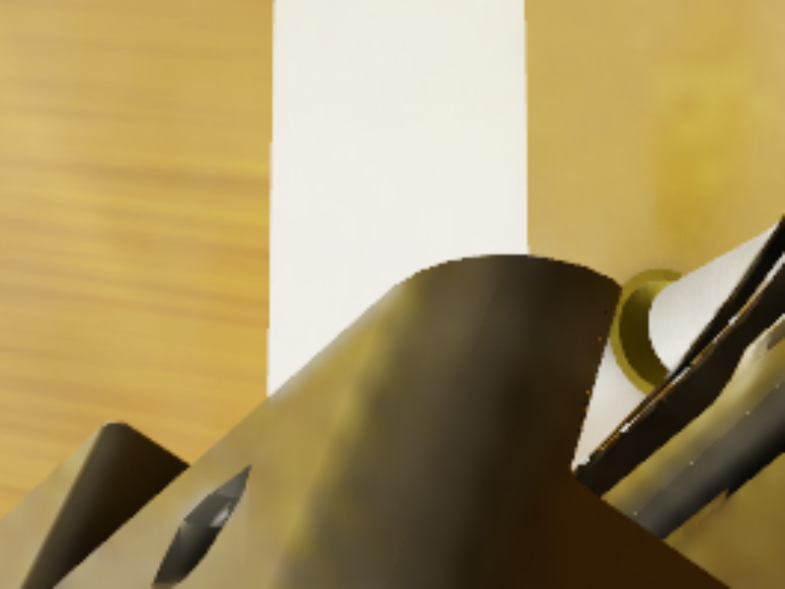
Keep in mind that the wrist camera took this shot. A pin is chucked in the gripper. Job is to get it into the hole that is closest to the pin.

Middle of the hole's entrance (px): (667, 335)
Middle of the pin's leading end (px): (684, 336)
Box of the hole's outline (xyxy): [618, 280, 714, 390]
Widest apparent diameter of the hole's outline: 113 px
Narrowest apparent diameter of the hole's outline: 92 px
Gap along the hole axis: 0.3 cm
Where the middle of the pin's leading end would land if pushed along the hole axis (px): (663, 344)
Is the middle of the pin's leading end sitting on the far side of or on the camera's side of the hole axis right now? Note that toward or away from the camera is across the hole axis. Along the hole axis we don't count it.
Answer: Camera's side
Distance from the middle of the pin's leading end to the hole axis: 0.1 cm
